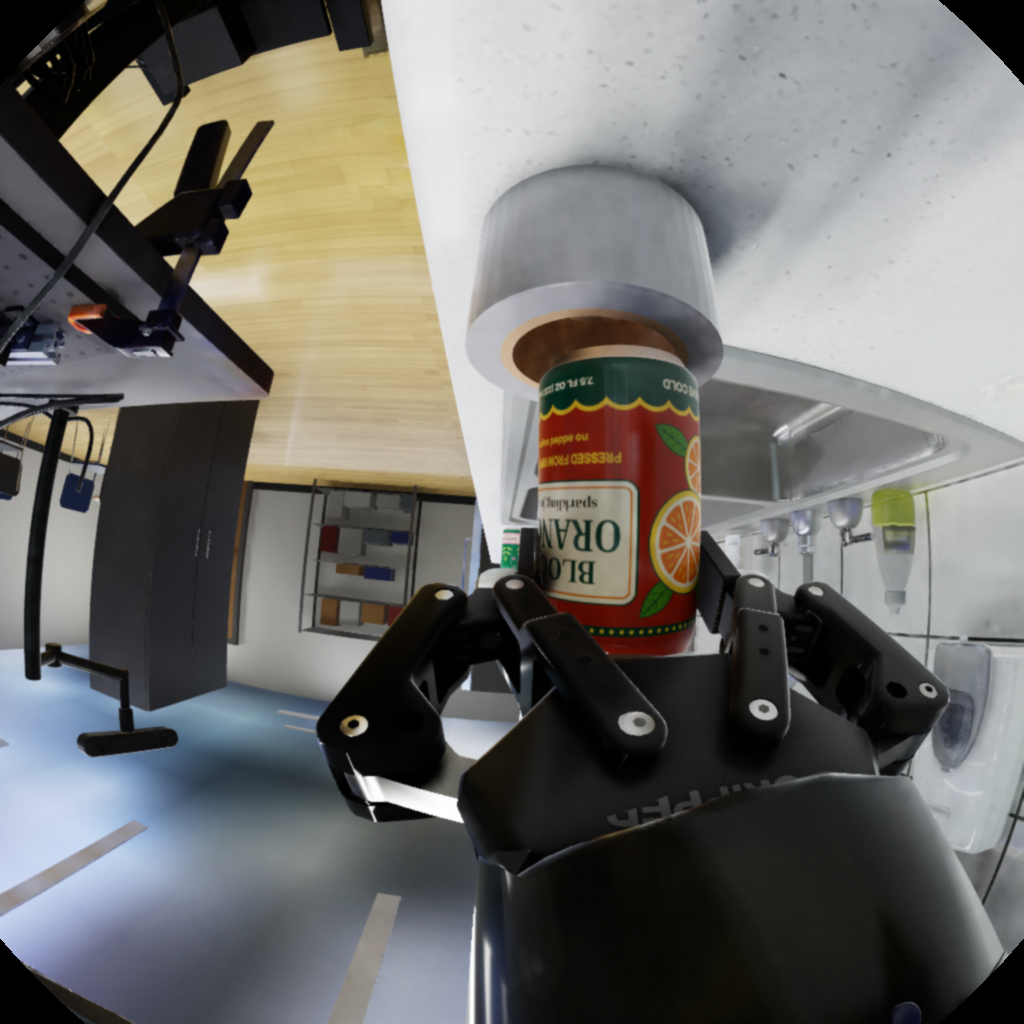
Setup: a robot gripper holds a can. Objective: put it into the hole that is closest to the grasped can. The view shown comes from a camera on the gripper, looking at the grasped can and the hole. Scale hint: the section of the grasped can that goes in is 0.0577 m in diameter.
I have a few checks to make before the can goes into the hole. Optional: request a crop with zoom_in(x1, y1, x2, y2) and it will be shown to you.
zoom_in(350, 240, 860, 750)
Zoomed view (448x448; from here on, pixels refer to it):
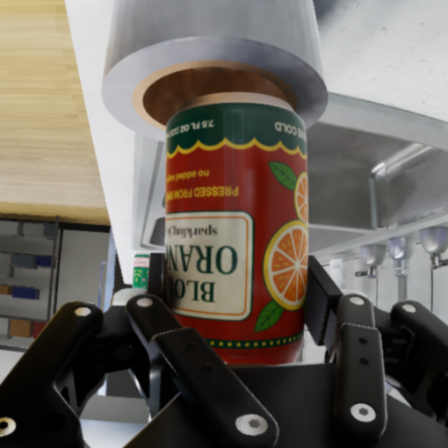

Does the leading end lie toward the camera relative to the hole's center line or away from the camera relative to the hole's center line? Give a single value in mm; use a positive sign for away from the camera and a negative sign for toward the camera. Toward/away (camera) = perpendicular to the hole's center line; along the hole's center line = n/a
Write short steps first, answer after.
Leading end at [235, 111], hole at [214, 106]
Gap along the axis ≈ 5.5 mm
Pushed straight in, it lands at [234, 99]
Its miss has a component of 7.1 px toward the camera
Scale that way ≈ 1.11 px/mm
Offset = 7.1 / 1.11 = 6.4 mm
So: -6.4

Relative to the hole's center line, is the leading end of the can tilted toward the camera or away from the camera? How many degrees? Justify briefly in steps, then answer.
Leading end at [235, 111]
50 mm back along its center line: [236, 231]
If it were straight, that would be at [234, 229]
The difference has a component of 4.2 px away from the camera
At about 0.5 px/mm, that's 4.2 / 0.5 = 8.4 mm
Its tail end leans asin(8.4 / 50) = 10° that way, so its leading end points toward the camera
So: toward, 10°

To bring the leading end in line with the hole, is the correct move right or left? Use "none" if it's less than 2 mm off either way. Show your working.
Leading end at [235, 111], hole at [214, 106]
Gap along the axis ≈ 5.5 mm
Pushed straight in, it lands at [234, 99]
Its miss has a component of 20.5 px right
Scale that way ≈ 2.32 px/mm
Offset = 20.5 / 2.32 = 8.8 mm
So: left

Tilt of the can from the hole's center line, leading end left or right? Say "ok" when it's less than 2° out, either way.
ok

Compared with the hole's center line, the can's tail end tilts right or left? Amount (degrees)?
right, 1°

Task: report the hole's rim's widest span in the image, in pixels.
144 px

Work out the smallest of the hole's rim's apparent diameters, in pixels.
69 px

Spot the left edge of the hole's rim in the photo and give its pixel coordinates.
[143, 107]

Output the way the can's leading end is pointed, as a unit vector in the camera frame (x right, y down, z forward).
[0.02, -1.00, 0.00]

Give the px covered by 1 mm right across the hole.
2.3
